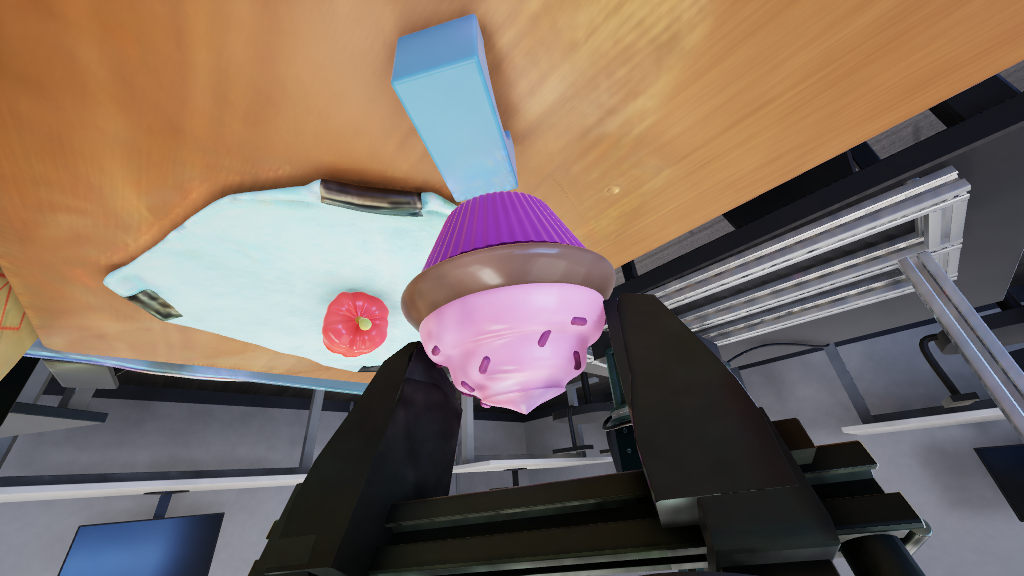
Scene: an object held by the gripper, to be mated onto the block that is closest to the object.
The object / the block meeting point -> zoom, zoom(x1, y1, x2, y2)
zoom(230, 0, 800, 570)
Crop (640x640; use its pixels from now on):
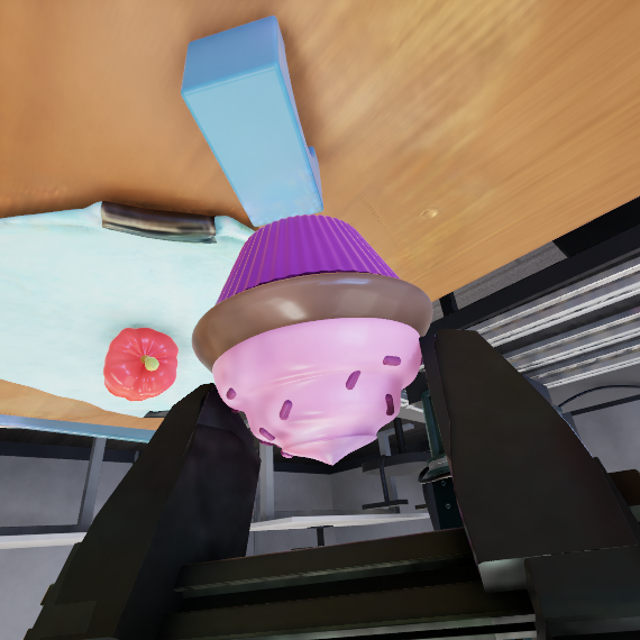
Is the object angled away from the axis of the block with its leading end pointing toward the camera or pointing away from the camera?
Toward
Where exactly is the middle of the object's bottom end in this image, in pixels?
(301, 249)
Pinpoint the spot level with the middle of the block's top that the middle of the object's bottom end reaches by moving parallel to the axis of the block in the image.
(291, 121)
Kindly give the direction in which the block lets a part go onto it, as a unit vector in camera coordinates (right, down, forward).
[-0.08, -0.87, 0.48]
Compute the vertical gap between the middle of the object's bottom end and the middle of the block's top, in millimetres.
51.7 mm
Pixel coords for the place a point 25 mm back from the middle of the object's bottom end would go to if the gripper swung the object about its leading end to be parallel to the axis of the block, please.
(307, 337)
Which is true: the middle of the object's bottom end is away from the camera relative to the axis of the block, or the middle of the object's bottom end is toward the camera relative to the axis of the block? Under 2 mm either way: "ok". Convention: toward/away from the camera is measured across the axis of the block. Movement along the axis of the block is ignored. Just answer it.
Toward
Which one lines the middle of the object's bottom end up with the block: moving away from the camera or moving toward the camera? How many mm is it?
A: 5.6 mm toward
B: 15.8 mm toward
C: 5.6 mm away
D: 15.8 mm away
D
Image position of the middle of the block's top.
(263, 163)
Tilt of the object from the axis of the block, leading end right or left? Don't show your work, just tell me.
Left
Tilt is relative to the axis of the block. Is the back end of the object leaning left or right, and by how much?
Right, 3.9°
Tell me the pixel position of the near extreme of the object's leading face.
(303, 209)
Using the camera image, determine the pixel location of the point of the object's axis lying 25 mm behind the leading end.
(314, 341)
